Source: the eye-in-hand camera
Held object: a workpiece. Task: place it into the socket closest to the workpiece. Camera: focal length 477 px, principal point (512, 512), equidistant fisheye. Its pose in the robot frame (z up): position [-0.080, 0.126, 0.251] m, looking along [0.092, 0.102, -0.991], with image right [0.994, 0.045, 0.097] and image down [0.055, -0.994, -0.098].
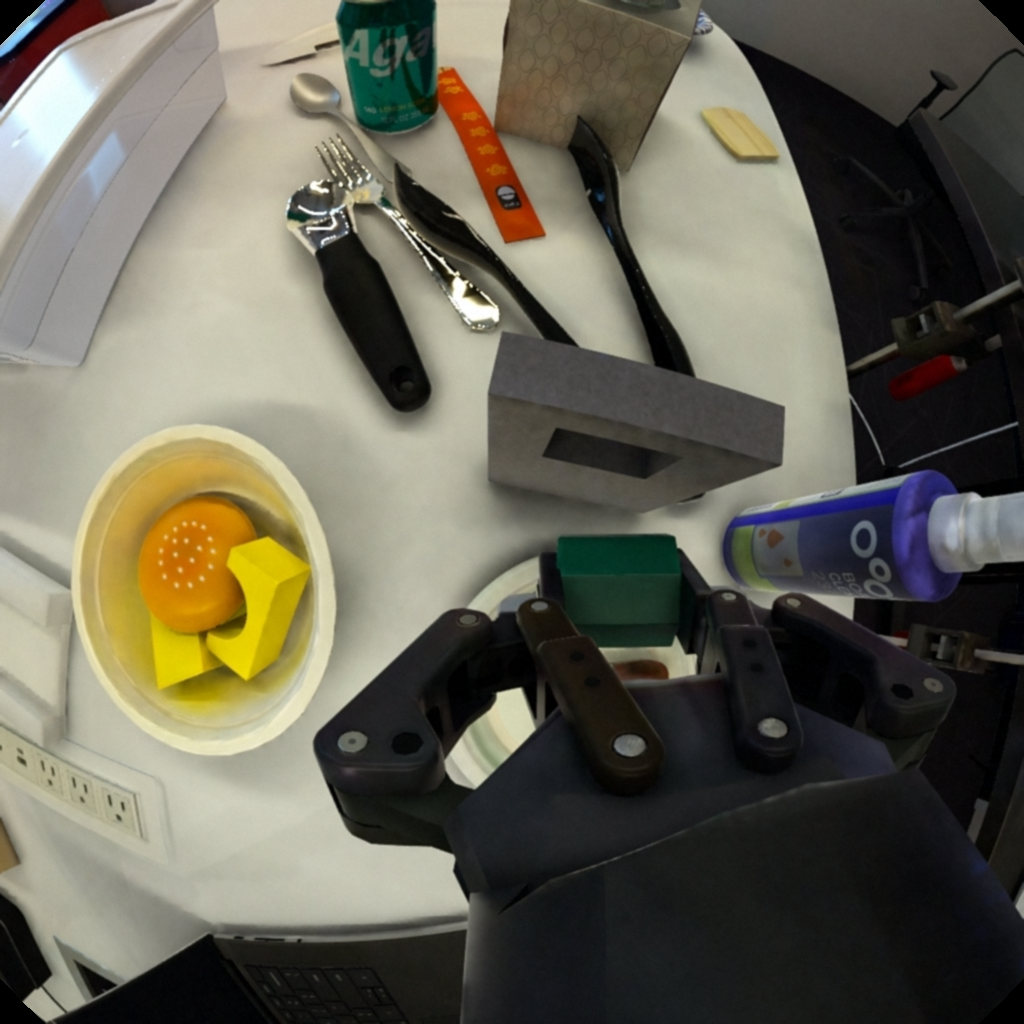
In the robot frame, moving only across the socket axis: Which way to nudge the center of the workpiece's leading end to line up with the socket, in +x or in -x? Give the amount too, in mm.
-x, 9.9 mm
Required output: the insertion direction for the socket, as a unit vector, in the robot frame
[0.15, 0.99, 0.00]
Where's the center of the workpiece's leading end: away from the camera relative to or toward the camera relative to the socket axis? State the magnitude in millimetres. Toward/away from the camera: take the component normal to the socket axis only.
away, 10.0 mm
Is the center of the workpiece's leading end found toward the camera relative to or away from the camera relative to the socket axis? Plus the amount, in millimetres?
away, 10.0 mm
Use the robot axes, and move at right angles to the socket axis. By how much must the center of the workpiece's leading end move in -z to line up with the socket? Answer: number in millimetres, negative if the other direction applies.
-7.5
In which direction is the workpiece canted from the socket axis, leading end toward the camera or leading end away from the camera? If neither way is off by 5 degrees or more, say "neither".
toward
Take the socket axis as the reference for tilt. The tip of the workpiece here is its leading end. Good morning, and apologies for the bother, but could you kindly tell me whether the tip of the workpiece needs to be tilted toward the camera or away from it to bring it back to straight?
Away
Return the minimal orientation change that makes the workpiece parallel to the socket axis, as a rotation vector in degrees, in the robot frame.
[-6, 1, -12]
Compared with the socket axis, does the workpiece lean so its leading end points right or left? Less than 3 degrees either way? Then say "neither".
left
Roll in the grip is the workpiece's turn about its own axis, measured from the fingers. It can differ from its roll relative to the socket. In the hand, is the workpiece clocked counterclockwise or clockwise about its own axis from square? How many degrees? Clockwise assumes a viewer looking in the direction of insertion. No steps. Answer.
counterclockwise, 7 degrees
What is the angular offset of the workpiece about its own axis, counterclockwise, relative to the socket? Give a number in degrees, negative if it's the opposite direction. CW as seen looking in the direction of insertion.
11
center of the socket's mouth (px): (606, 456)
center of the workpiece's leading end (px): (615, 535)
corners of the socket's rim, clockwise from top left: (556, 427), (684, 457), (644, 479), (541, 456)
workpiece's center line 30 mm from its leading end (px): (614, 619)
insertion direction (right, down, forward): [0.19, -0.97, 0.12]
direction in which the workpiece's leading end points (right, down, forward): [-0.01, -1.00, -0.01]
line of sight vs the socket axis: 75 degrees
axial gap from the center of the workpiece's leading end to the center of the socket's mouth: 24.6 mm
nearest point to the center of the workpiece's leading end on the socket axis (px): (594, 528)
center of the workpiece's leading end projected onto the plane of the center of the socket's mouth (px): (626, 467)
